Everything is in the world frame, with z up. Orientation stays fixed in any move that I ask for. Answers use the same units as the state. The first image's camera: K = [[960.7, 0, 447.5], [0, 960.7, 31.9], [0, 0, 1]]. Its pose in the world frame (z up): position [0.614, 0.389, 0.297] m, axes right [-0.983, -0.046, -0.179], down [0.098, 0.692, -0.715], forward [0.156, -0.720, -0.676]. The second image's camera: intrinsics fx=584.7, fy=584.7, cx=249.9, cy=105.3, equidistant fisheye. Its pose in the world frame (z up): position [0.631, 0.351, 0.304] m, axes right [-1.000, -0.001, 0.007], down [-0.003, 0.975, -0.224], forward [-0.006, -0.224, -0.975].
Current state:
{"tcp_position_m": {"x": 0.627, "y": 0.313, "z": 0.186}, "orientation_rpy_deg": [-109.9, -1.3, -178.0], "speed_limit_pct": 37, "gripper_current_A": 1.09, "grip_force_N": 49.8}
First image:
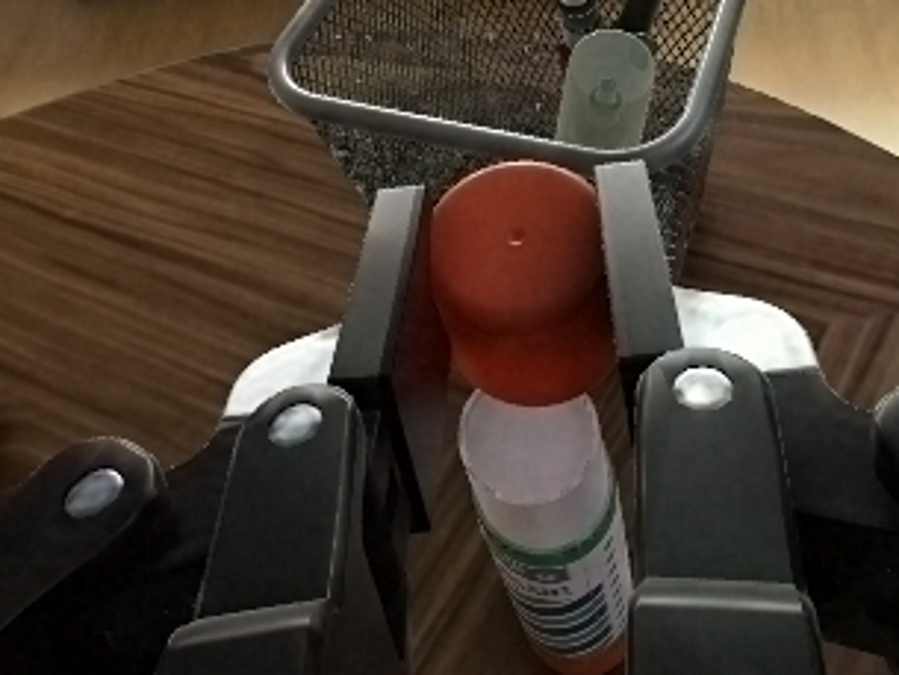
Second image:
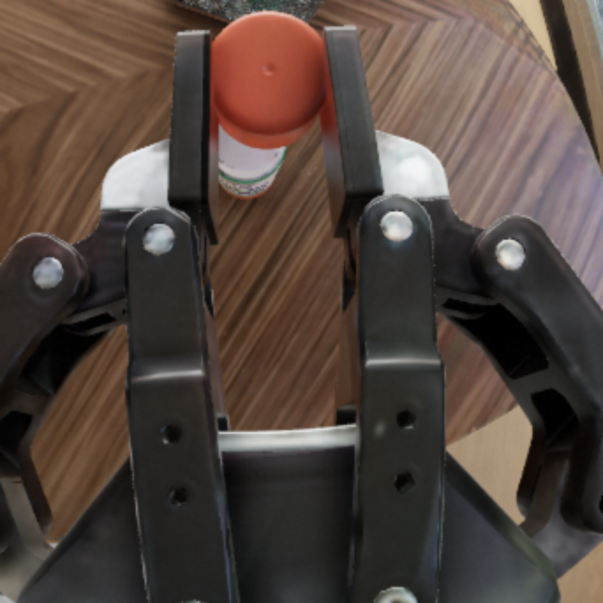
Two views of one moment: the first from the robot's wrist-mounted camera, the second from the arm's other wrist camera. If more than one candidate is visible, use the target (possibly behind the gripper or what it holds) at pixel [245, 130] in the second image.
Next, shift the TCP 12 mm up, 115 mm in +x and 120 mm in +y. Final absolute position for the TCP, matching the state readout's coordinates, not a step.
{"x": 0.742, "y": 0.433, "z": 0.198}
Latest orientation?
[-109.9, -1.3, -178.0]
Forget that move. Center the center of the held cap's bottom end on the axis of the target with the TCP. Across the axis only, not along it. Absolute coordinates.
{"x": 0.632, "y": 0.316, "z": 0.186}
